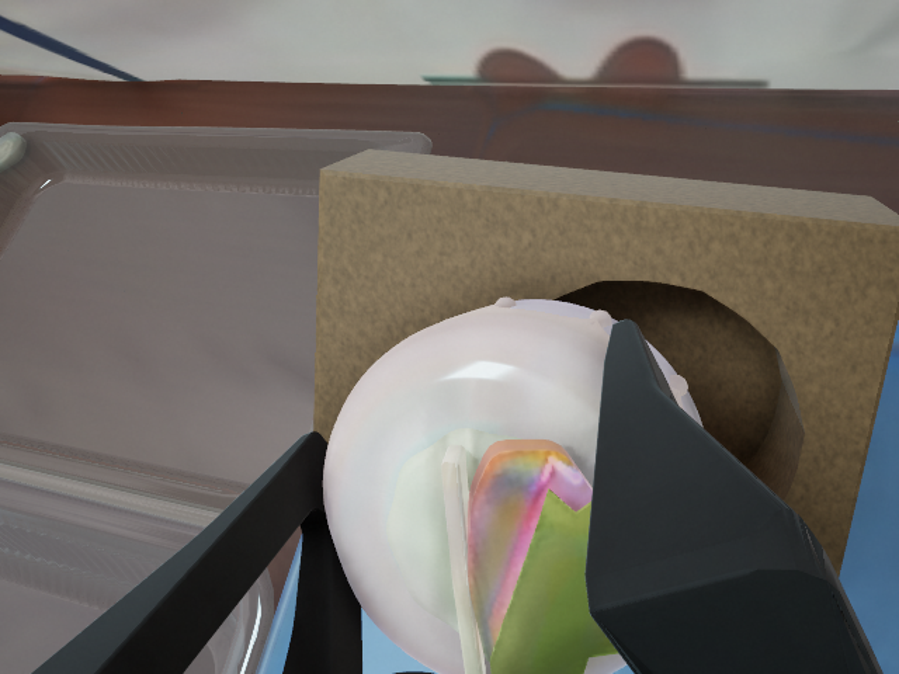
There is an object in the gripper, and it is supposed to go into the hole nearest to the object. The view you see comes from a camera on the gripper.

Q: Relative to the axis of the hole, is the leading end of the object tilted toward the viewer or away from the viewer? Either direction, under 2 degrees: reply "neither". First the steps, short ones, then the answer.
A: Leading end at [539, 462]
50 mm back along its center line: [461, 555]
If it were straight, that would be at [508, 602]
The difference has a component of 35.8 px toward the viewer
At about 5.74 px/mm, that's 35.8 / 5.74 = 6.2 mm
Its rear end leans asin(6.2 / 50) = 7° that way, so its leading end points away from the viewer
Final answer: Away
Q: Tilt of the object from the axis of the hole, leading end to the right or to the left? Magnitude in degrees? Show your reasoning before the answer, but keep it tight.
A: Leading end at [539, 462]
50 mm back along its center line: [461, 555]
If it were straight, that would be at [508, 602]
The difference has a component of 50.8 px to the left
At about 6.59 px/mm, that's 50.8 / 6.59 = 7.7 mm
Its rear end leans asin(7.7 / 50) = 9° that way, so its leading end points to the right
Final answer: 9 degrees right
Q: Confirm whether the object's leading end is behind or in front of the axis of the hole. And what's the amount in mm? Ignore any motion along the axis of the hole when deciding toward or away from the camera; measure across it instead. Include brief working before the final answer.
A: Leading end at [539, 462], hole at [631, 437]
Gap along the axis ≈ 14.0 mm
Pushed straight in, it lands at [545, 434]
Its miss has a component of 8.7 px away from the viewer
Scale that way ≈ 4.31 px/mm
Offset = 8.7 / 4.31 = 2.0 mm
Final answer: 2.0 mm behind
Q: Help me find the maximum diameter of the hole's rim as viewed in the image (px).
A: 333
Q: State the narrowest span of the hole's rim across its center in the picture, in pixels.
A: 297
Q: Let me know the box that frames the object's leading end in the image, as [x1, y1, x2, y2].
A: [387, 299, 709, 619]
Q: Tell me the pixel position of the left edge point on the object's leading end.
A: [386, 434]
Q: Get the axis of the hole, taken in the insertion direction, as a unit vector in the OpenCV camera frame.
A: [0.18, -0.30, 0.94]
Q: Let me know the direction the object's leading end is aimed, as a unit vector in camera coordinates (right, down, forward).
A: [0.32, -0.16, 0.93]
